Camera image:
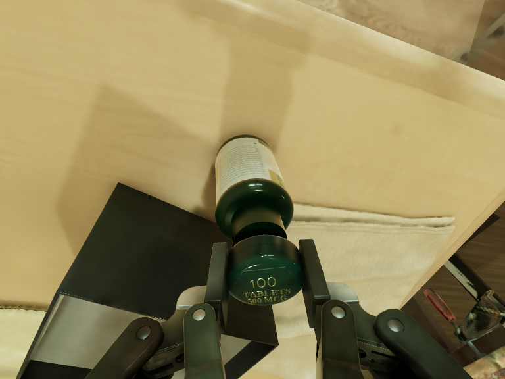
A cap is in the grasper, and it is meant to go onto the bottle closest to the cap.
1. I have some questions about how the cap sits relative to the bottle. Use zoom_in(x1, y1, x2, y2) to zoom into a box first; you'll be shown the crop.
zoom_in(190, 200, 310, 320)
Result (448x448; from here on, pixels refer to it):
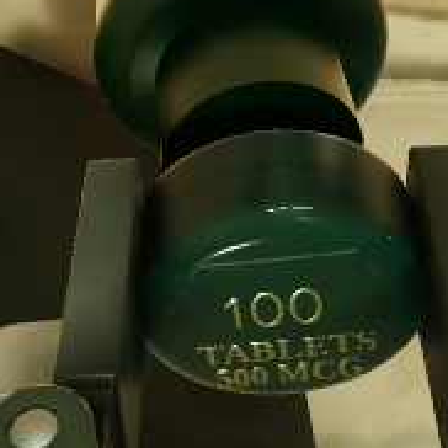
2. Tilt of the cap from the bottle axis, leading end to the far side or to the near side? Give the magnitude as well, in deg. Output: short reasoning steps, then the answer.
If it were straight, the cap would be seen about 49° from end-on
It's seen about 51° from end-on
Its back end leans 51 - 49 = 2° to the far side, so its leading end points to the near side
=> 2 deg to the near side
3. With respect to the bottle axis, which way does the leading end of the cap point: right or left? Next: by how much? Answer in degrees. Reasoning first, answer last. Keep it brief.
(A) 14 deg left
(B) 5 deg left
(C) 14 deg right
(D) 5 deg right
Leading end at (274, 223)
10 mm back along its center line: (280, 282)
If it were straight, that would be at (285, 280)
The difference has a component of 5.7 px left
At about 7.38 px/mm, that's 5.7 / 7.38 = 0.8 mm
Its back end leans asin(0.8 / 10) = 5° that way, so its leading end points right
=> D
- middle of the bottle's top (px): (263, 159)
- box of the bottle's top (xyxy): [161, 81, 363, 230]
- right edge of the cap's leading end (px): (411, 205)
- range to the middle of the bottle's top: 15.2 cm
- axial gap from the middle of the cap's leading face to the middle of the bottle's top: 9.9 mm
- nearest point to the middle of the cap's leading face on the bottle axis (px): (273, 209)
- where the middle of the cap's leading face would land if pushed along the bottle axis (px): (264, 173)
